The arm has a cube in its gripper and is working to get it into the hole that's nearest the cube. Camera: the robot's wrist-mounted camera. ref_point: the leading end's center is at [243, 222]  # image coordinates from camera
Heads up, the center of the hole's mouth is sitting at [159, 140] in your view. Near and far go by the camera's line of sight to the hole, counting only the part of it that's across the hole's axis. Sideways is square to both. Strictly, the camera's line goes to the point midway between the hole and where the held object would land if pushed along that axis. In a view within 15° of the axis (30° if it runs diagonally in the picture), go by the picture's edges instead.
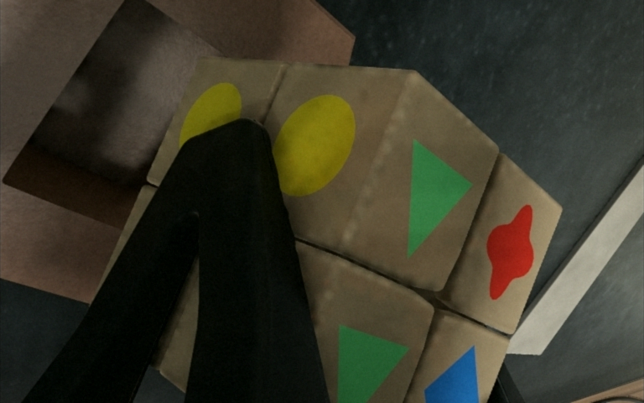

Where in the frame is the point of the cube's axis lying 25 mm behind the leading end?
[327, 258]
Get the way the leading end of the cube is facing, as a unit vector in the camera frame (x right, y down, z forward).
[-0.67, -0.22, 0.71]
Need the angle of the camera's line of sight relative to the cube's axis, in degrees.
39
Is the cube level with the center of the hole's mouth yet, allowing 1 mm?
no
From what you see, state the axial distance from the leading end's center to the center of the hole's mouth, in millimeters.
43
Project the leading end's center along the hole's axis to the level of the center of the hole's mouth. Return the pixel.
[177, 128]
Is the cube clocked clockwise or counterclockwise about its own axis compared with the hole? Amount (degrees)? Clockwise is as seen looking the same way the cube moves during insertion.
1 degree counterclockwise
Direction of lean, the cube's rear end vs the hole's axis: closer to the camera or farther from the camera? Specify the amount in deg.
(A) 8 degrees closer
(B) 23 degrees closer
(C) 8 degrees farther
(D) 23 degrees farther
A
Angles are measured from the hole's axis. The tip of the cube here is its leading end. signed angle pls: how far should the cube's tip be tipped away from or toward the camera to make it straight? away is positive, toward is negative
-8°
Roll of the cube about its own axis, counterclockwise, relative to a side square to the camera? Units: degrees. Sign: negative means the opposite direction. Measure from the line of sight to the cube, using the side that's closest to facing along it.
-1
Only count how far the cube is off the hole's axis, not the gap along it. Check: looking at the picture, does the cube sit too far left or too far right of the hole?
Too far right
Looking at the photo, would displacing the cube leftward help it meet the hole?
Yes
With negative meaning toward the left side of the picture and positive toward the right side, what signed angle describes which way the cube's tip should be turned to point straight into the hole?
+19°
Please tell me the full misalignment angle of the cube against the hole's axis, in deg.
21
